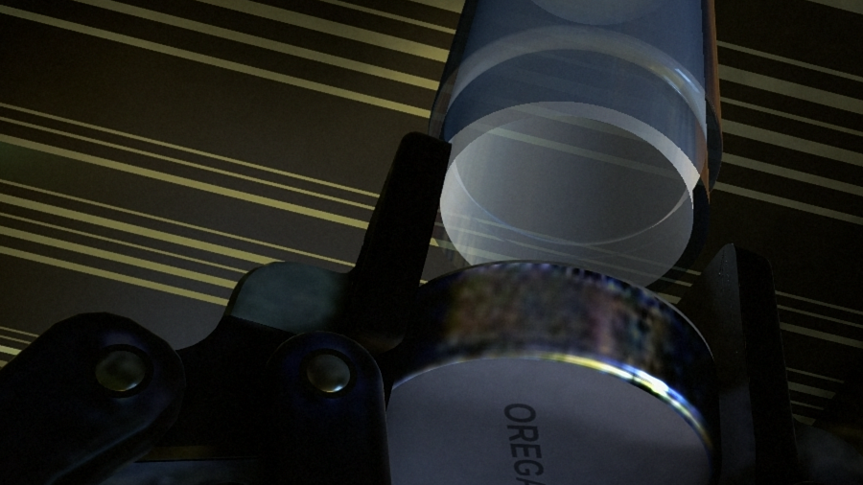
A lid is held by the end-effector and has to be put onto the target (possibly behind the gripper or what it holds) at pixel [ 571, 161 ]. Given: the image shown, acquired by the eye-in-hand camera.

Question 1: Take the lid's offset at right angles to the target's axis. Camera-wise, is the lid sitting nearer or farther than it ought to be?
farther
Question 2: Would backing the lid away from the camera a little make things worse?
Yes
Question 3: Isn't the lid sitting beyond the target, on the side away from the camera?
Yes
